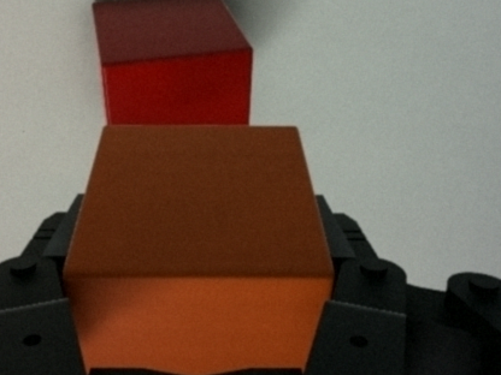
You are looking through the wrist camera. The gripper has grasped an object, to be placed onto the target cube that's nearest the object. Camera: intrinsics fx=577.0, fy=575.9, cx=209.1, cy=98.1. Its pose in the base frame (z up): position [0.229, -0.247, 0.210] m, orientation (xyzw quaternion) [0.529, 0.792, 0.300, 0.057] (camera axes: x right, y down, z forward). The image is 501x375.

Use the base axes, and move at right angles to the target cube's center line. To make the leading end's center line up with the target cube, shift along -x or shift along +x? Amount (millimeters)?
+x, 2.2 mm

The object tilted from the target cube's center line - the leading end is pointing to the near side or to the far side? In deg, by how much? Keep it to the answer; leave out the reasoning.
Far side, 5 degrees

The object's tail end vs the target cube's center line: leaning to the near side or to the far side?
Near side

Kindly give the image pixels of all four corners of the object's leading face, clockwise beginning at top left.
x=102, y=122, x=298, y=123, x=283, y=262, x=116, y=262

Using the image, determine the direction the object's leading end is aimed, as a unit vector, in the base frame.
[-0.06, 0.22, -0.97]

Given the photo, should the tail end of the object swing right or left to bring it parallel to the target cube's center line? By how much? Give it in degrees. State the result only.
Right, 12 degrees

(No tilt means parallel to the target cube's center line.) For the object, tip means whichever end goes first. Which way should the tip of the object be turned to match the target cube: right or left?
Left

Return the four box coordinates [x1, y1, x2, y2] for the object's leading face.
[102, 122, 298, 262]

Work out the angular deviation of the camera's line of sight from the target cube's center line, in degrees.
37 degrees

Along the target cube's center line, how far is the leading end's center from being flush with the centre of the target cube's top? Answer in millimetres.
43.3 mm

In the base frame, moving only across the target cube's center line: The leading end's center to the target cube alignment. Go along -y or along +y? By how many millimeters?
+y, 4.0 mm

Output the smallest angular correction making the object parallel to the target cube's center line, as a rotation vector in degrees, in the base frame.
[-13, -3, 0]

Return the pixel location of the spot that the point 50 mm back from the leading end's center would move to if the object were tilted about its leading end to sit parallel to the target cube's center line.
x=252, y=361

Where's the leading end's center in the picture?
x=200, y=198

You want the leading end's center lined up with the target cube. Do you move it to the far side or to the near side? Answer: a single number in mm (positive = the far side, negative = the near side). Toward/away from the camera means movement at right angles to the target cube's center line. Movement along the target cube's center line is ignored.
4.3

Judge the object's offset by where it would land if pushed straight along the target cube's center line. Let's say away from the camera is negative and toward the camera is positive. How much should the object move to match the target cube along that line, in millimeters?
-4.3 mm

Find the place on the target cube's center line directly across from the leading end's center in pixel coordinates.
x=209, y=206
